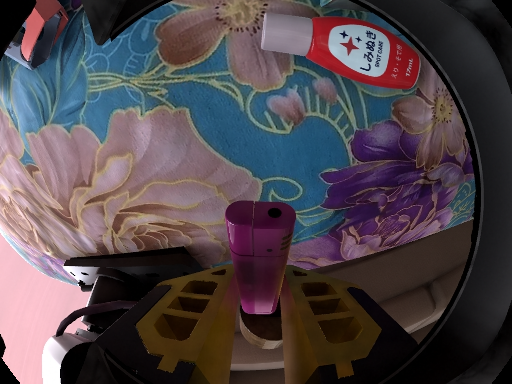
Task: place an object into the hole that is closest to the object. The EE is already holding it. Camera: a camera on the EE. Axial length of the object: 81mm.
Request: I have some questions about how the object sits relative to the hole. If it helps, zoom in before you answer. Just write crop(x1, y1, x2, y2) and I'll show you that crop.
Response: crop(170, 200, 290, 320)
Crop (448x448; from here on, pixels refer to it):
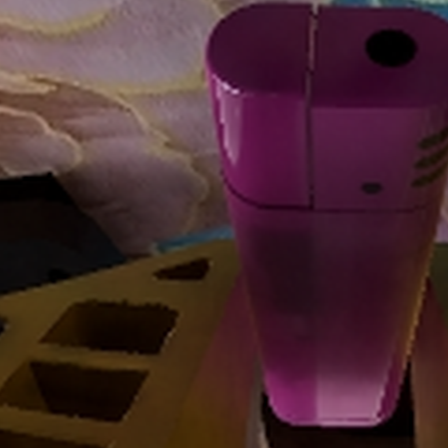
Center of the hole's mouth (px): (387, 407)
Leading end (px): (333, 397)
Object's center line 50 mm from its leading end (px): (334, 248)
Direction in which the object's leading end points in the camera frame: [0.01, 0.76, 0.65]
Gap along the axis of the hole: 10 mm
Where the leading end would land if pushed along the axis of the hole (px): (328, 417)
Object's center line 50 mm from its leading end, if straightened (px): (366, 232)
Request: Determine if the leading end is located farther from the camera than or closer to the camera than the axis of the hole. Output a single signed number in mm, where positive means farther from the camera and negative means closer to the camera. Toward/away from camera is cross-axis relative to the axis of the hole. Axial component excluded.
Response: -5
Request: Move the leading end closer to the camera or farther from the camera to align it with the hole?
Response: Farther
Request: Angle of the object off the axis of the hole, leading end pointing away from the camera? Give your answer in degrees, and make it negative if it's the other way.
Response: 3
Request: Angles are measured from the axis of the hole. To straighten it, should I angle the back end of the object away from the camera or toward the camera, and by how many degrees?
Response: Away from the camera, 3 degrees
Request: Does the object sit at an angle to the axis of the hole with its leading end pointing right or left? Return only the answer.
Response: Right
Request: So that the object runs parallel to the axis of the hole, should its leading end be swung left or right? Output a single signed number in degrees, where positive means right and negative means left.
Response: -3
